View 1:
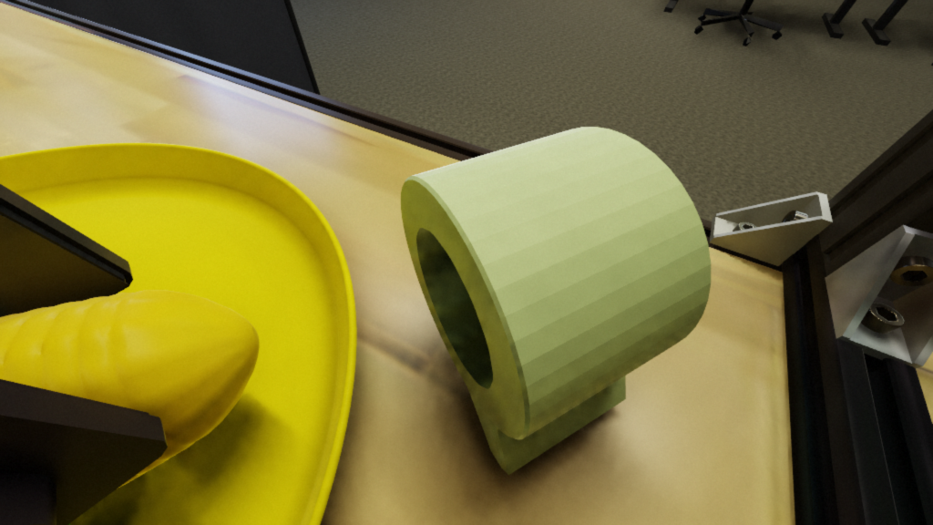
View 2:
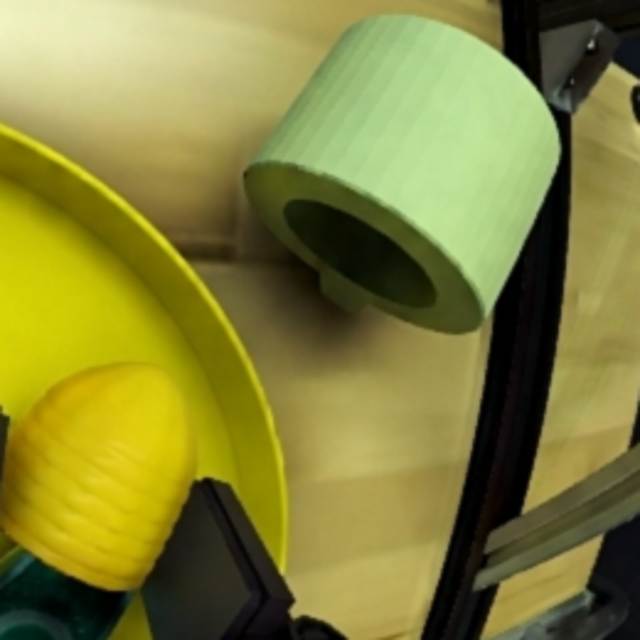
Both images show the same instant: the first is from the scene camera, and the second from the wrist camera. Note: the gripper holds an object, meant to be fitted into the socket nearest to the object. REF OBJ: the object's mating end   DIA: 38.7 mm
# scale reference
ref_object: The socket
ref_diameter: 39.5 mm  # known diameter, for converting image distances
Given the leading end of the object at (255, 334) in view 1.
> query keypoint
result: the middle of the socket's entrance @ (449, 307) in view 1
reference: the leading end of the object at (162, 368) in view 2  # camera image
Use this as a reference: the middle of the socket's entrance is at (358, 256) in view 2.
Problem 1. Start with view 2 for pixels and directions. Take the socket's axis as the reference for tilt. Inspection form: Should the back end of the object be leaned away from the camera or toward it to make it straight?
The back end should be leaned 3° away from the camera.
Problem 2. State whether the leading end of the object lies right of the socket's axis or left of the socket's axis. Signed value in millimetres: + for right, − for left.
-21.3
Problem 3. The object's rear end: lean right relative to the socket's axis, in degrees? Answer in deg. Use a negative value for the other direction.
3
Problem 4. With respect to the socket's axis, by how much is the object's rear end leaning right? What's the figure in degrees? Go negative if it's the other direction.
3
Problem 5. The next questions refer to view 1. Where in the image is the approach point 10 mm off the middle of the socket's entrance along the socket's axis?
(409, 325)
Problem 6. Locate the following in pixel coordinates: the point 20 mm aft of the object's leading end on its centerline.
(156, 371)
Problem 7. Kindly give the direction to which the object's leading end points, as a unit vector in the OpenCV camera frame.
[0.87, -0.33, 0.37]
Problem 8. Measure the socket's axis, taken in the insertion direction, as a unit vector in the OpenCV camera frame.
[0.89, -0.35, 0.30]
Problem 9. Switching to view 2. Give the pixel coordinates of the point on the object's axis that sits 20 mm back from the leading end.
(111, 449)
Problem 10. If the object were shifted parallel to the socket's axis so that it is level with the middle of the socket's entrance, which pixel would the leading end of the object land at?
(278, 200)
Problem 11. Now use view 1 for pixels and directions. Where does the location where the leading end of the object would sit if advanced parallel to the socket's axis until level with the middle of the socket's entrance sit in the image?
(420, 270)
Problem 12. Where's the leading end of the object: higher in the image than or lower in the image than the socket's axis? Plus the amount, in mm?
11.8 mm higher
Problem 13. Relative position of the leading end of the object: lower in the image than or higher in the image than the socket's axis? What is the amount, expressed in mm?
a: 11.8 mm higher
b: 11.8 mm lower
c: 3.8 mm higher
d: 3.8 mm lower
a
